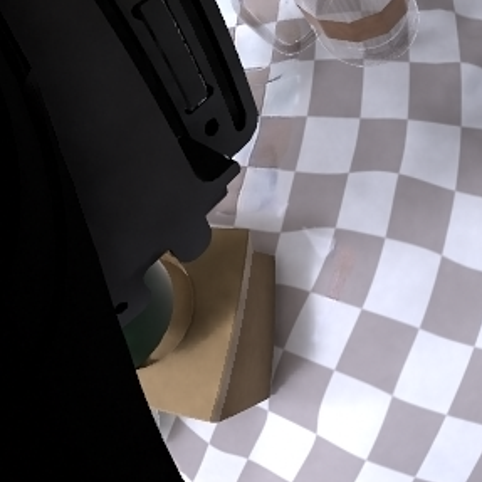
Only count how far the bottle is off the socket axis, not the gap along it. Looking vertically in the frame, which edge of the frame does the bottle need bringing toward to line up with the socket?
The top edge
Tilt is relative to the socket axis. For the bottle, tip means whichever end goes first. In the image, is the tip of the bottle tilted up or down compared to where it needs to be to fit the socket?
down
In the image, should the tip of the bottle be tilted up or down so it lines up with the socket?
up
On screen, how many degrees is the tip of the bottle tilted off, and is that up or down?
9°, down
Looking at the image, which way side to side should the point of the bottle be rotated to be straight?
Left
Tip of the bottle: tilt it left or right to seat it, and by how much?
Left by 6°
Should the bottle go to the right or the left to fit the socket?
It should go to the right.
